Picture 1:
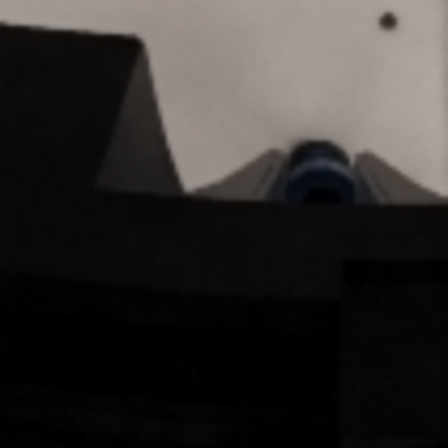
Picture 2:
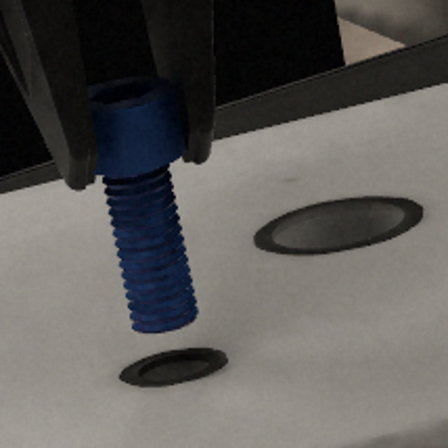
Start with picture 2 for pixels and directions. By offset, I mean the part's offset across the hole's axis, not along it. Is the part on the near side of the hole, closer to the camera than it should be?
Yes
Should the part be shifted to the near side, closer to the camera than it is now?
No
